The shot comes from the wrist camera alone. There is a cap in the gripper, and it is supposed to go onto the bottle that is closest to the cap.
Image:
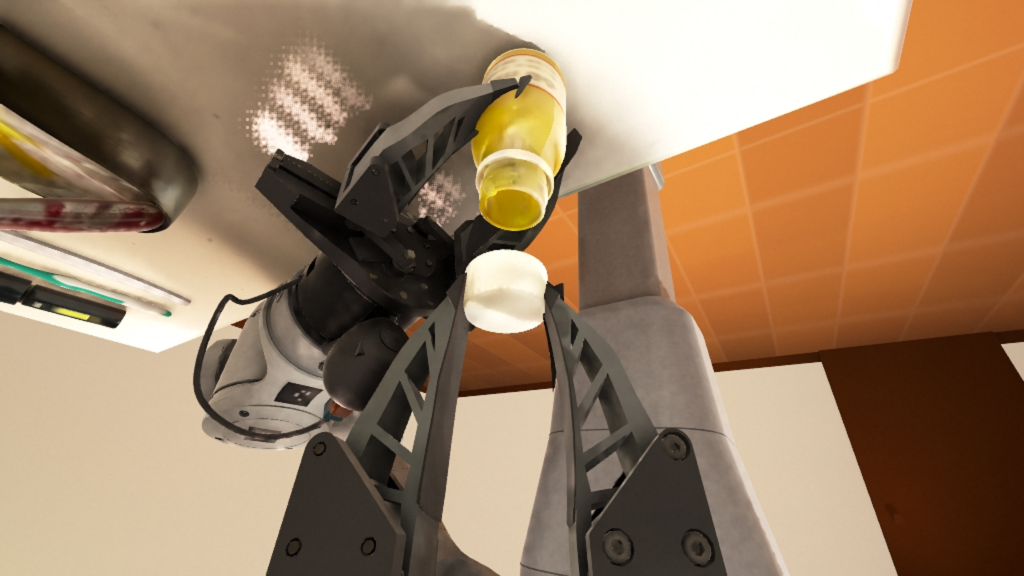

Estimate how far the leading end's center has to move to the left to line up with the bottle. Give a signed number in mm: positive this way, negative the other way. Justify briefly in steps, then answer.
Leading end at (506, 276), bottle at (510, 210)
Gap along the axis ≈ 23.7 mm
Pushed straight on, it lands at (511, 228)
Its miss has a component of 2.6 px to the right
Scale that way ≈ 2.48 px/mm
Offset = 2.6 / 2.48 = 1.0 mm
Answer: 1.0

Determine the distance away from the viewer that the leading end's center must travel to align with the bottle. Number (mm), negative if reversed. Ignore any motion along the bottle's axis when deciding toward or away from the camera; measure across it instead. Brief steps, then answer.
Leading end at (506, 276), bottle at (510, 210)
Gap along the axis ≈ 23.7 mm
Pushed straight on, it lands at (511, 228)
Its miss has a component of 18.2 px away from the viewer
Scale that way ≈ 1.64 px/mm
Offset = 18.2 / 1.64 = 11.1 mm
Answer: -11.1

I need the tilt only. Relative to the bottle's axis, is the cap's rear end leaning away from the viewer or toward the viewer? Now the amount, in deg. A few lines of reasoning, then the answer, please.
If it were straight, the cap would be seen about 58° from end-on
It's seen about 52° from end-on
Its rear end leans 58 - 52 = 6° toward the viewer, so its leading end points away from the viewer
Answer: toward, 6°

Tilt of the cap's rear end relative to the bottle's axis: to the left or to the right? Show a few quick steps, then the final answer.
Leading end at (506, 276)
10 mm back along its center line: (505, 298)
If it were straight, that would be at (503, 299)
The difference has a component of 1.8 px to the right
At about 2.71 px/mm, that's 1.8 / 2.71 = 0.7 mm
Its rear end leans asin(0.7 / 10) = 4° that way, so its leading end points to the left
Answer: right
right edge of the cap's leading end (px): (546, 278)
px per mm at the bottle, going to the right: 2.6
